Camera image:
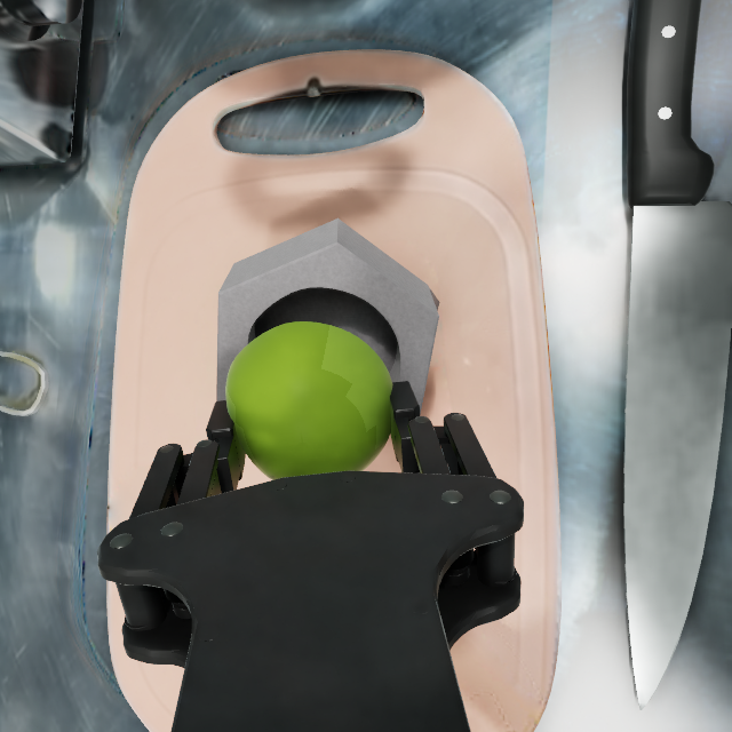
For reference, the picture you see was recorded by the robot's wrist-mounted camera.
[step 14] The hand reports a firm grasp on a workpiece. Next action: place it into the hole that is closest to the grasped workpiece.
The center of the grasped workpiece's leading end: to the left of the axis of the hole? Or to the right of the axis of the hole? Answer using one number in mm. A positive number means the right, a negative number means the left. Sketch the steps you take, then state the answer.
Leading end at (311,401), hole at (324,362)
Gap along the axis ≈ 24.3 mm
Pushed straight in, it lands at (314,366)
Its miss has a component of 9.2 px to the left
Scale that way ≈ 2.8 px/mm
Offset = 9.2 / 2.8 = 3.3 mm
Answer: -3.3

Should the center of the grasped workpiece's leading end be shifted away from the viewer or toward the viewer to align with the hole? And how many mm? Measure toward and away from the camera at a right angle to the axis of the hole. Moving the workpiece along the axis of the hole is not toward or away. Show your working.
Leading end at (311,401), hole at (324,362)
Gap along the axis ≈ 24.3 mm
Pushed straight in, it lands at (314,366)
Its miss has a component of 5.3 px away from the viewer
Scale that way ≈ 2.49 px/mm
Offset = 5.3 / 2.49 = 2.1 mm
Answer: Toward, 2.1 mm
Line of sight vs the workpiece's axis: 29°
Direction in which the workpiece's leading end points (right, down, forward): [-0.03, -0.43, 0.90]
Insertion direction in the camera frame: [-0.03, -0.45, 0.89]
